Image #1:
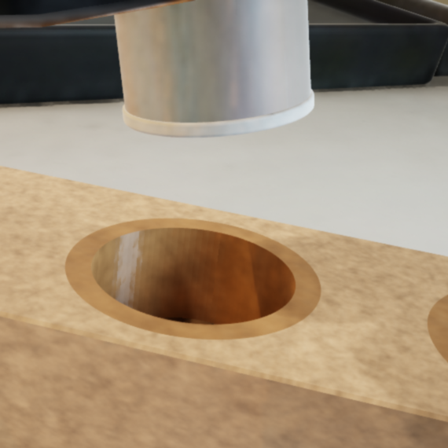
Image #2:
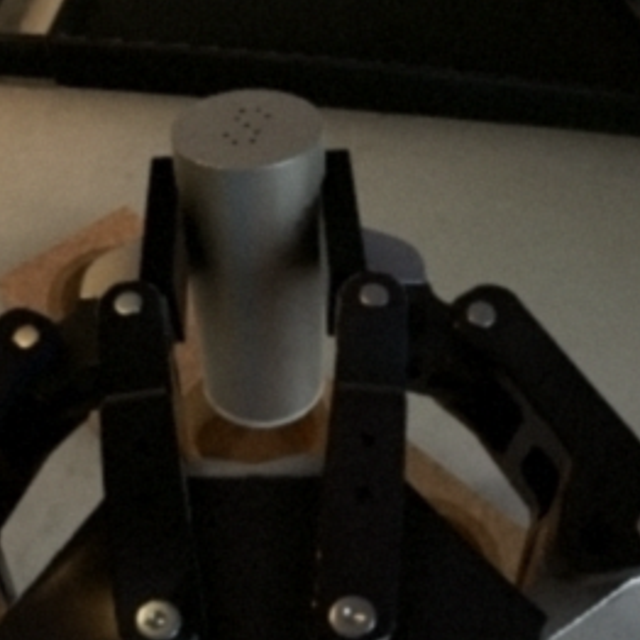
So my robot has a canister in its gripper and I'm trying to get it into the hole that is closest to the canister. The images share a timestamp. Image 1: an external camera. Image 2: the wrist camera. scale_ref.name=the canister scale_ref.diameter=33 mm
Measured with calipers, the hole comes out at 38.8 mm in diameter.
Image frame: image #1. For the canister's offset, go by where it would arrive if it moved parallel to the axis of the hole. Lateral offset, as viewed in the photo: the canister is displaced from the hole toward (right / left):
Right
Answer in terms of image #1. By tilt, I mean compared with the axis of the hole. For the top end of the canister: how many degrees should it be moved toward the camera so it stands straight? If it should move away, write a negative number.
+2°
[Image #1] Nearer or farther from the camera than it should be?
nearer
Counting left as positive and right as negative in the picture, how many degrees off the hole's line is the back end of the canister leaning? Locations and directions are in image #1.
11°
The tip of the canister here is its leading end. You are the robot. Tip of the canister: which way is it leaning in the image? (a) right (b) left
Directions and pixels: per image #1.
a
